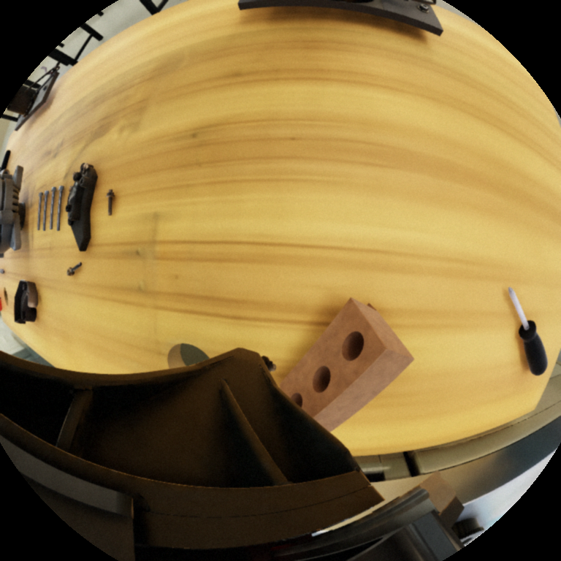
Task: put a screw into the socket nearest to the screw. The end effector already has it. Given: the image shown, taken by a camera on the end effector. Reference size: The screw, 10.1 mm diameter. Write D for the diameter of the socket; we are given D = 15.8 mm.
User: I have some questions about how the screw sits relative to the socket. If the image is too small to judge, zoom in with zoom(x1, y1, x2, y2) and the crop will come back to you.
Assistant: zoom(250, 310, 360, 420)
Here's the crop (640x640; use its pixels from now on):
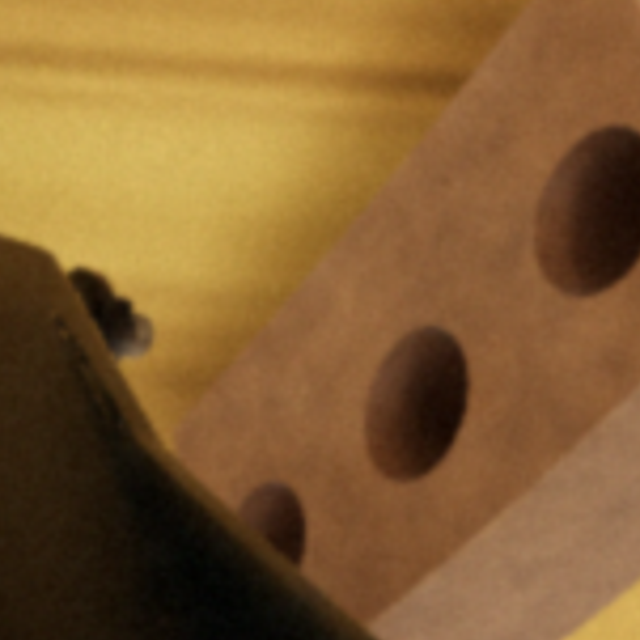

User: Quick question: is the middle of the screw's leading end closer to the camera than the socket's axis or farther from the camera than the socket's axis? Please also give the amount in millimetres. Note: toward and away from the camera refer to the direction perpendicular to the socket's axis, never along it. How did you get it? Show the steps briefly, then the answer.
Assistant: Leading end at x=143, y=337, socket at x=414, y=403
Gap along the axis ≈ 27.3 mm
Pushed straight in, it lands at x=381, y=400
Its miss has a component of 32.4 px farther from the camera
Scale that way ≈ 5.96 px/mm
Offset = 32.4 / 5.96 = 5.4 mm
=> 5.4 mm farther

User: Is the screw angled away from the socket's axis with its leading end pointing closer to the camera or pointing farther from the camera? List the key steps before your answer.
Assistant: Leading end at x=143, y=337
10 mm back along its center line: x=48, y=317
If it were straight, that would be at x=44, y=307
The difference has a component of 5.6 px closer to the camera
At about 4.06 px/mm, that's 5.6 / 4.06 = 1.4 mm
Its tail end leans asin(1.4 / 10) = 8° that way, so its leading end points farther from the camera
=> farther

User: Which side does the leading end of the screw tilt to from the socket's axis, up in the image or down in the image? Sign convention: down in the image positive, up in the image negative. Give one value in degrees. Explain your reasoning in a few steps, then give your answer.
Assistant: Leading end at x=143, y=337
10 mm back along its center line: x=48, y=317
If it were straight, that would be at x=44, y=307
The difference has a component of 8.6 px down in the image
At about 11.18 px/mm, that's 8.6 / 11.18 = 0.8 mm
Its tail end leans asin(0.8 / 10) = 5° that way, so its leading end points up in the image
=> -5
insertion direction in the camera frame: [0.86, 0.40, 0.32]
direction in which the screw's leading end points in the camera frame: [0.81, 0.36, 0.46]
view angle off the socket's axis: 53°
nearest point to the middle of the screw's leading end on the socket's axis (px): x=170, y=340
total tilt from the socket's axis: 9°
